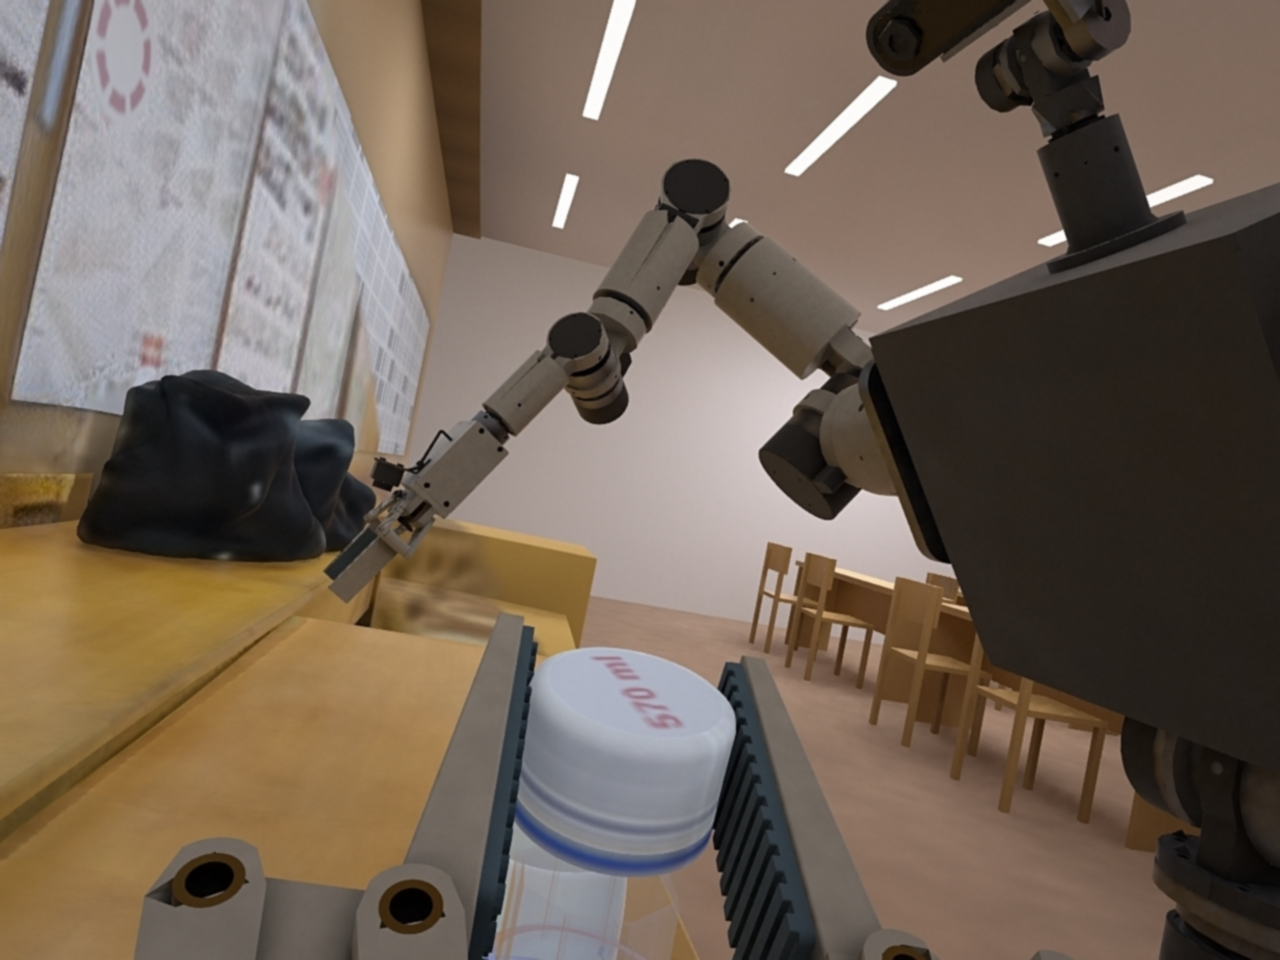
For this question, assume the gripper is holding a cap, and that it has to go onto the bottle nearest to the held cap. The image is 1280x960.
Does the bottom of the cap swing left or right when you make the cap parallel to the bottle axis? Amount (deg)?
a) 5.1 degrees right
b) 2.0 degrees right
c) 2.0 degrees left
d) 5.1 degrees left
b
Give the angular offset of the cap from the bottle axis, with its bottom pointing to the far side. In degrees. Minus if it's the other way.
12.2
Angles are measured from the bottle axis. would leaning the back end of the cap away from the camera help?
yes
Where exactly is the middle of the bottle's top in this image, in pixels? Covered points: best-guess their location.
[595, 878]
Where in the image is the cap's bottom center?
[608, 806]
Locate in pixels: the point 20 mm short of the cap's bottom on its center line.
[634, 694]
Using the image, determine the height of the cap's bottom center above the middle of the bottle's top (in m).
0.0120 m
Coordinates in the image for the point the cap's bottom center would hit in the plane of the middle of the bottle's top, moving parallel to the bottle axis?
[594, 879]
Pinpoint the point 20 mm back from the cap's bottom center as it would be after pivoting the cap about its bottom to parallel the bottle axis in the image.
[632, 684]
